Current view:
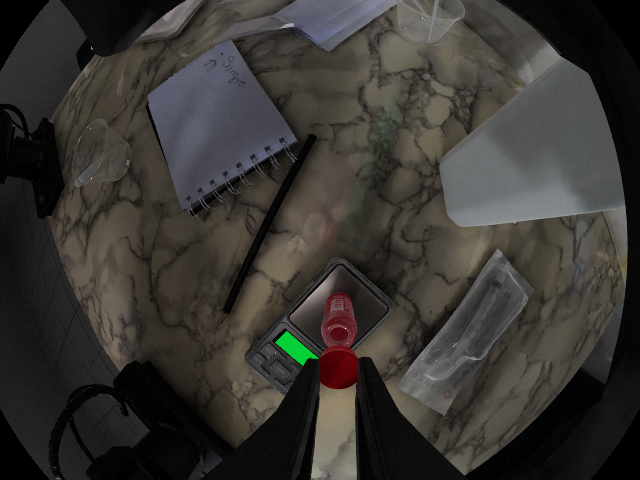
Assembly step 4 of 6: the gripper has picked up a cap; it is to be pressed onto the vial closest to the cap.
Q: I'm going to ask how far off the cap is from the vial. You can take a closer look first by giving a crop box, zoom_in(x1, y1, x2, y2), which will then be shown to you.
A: zoom_in(290, 310, 390, 410)
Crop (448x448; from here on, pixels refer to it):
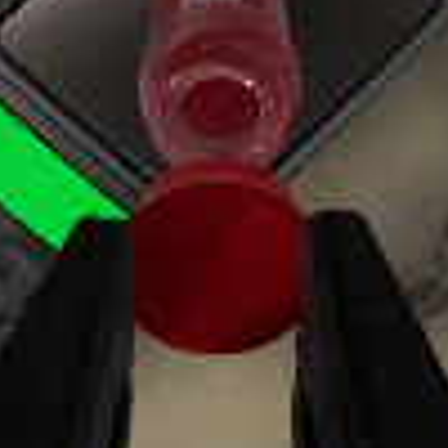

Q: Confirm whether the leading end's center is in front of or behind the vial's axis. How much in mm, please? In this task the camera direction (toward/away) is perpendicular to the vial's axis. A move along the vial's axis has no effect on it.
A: 5 mm behind

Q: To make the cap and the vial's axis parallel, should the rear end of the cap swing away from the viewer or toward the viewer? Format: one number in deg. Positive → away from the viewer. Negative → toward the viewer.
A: 1.4
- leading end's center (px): (218, 230)
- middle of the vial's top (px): (219, 118)
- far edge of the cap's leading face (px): (216, 301)
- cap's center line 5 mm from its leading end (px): (217, 254)
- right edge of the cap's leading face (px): (302, 229)
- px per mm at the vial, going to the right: 9.3
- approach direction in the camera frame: [0.08, 0.00, 1.00]
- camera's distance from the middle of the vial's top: 12.4 cm
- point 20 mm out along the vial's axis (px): (218, 198)
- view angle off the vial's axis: 22.4°
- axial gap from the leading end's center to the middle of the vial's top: 17 mm
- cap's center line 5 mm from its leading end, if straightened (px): (217, 255)
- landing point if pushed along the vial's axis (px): (218, 159)
